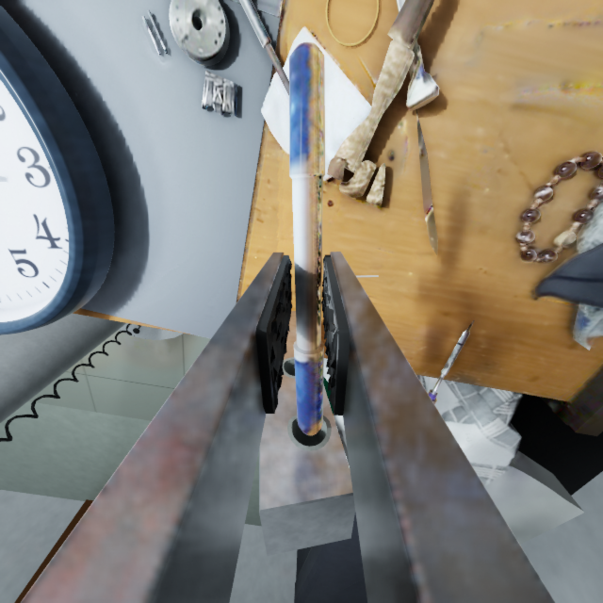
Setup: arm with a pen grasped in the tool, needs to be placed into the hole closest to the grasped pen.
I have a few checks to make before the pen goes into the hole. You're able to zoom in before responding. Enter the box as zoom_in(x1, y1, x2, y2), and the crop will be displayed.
zoom_in(230, 350, 380, 500)
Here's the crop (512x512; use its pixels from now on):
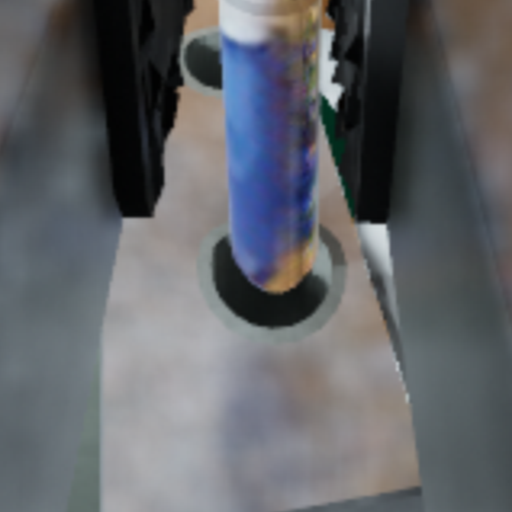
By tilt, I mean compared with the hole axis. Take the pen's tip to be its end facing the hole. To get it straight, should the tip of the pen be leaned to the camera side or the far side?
Lean it 4° to the far side.
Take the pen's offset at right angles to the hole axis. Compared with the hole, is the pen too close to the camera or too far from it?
Too close
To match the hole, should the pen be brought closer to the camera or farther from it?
Farther
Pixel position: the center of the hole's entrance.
(270, 268)
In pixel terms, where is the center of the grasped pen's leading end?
(274, 268)
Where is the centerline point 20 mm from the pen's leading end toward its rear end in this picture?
(273, 157)
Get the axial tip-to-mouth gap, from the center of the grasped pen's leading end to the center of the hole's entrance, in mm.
4.6
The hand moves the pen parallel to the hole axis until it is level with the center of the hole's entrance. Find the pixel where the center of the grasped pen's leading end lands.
(274, 290)
